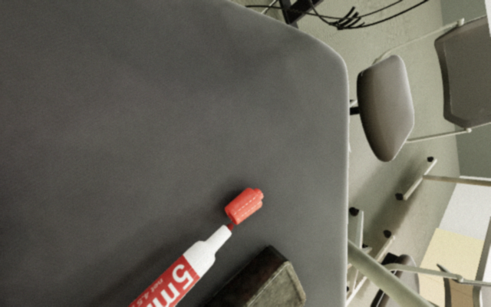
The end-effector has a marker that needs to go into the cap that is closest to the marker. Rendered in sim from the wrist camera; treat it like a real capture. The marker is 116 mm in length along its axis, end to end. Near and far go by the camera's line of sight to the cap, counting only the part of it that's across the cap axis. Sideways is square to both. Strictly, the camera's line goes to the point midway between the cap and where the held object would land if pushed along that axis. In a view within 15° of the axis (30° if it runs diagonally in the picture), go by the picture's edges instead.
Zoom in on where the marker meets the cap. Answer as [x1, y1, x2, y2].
[170, 190, 270, 290]
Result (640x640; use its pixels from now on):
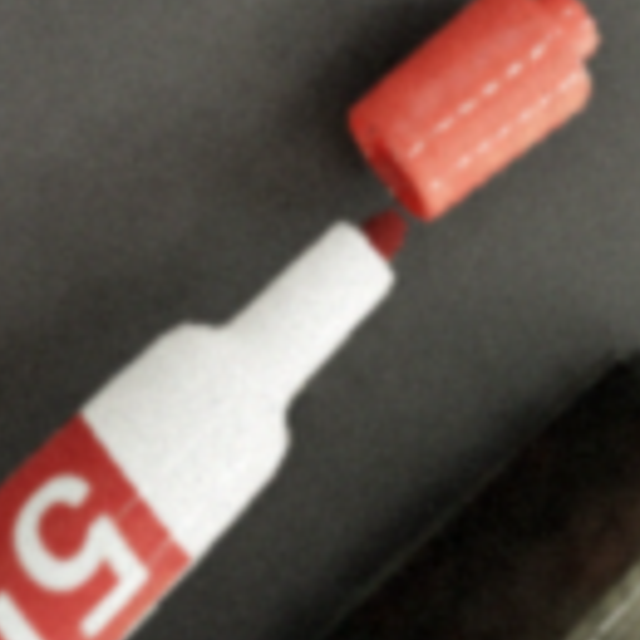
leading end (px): [400, 217]
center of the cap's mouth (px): [386, 166]
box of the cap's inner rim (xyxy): [351, 117, 423, 215]
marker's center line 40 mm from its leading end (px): [93, 529]
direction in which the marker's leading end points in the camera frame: [0.68, -0.54, 0.50]
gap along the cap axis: 2.9 mm
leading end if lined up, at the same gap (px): [367, 182]
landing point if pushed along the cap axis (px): [420, 200]
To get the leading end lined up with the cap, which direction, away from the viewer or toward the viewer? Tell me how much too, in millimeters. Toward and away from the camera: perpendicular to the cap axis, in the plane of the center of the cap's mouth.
Can't tell exactly from this view: probably between 0.0 mm and 12.0 mm away. A closer look or another angle would help.
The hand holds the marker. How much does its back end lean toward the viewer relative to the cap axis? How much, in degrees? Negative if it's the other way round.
2.8
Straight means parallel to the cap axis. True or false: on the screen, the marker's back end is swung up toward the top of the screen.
False
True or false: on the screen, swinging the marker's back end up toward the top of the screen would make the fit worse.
False
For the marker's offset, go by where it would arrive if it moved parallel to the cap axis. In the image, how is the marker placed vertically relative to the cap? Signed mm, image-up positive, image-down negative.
-5.3 mm
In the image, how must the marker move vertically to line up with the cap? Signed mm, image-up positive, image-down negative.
+5.3 mm
